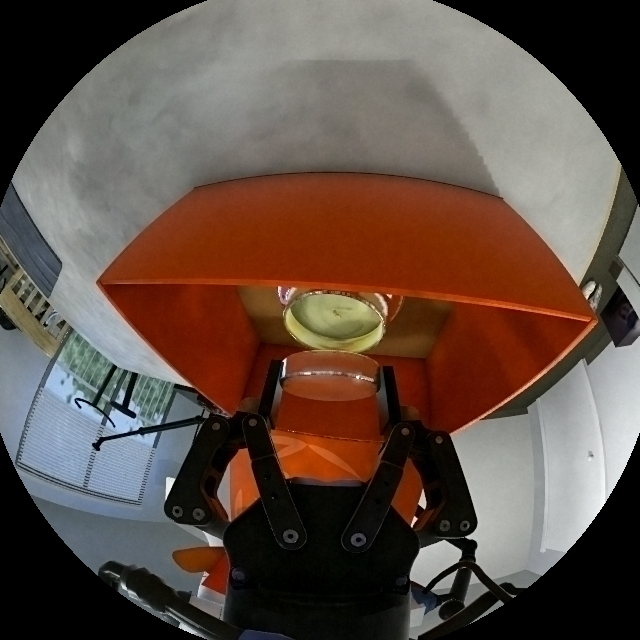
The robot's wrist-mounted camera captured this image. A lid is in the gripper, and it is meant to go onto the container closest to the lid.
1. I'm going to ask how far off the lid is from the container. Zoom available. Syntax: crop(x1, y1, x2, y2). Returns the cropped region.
crop(250, 260, 420, 430)
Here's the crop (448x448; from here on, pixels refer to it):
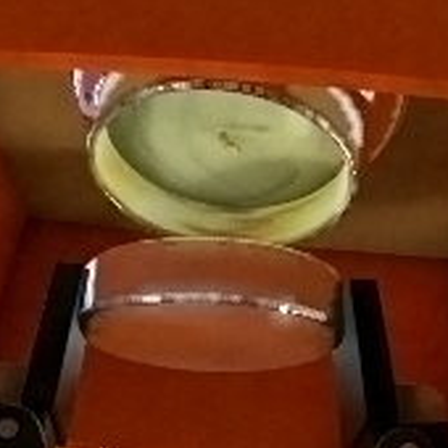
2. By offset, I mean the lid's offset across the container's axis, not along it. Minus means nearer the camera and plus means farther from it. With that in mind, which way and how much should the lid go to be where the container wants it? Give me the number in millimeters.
-29.5 mm
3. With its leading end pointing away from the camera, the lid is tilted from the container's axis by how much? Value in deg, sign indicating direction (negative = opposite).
-6.1
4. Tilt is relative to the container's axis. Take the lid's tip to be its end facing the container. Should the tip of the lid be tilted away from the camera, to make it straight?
Yes
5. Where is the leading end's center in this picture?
x=211, y=290
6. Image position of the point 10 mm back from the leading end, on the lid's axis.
x=209, y=329
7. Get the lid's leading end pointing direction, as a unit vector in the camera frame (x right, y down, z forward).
[0.06, -0.85, 0.53]
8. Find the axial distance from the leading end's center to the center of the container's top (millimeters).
10.8
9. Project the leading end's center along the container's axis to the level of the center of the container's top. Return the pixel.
x=217, y=252
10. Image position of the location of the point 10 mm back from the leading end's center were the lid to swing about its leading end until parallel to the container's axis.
x=205, y=327
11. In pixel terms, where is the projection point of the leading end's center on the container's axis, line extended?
x=212, y=225
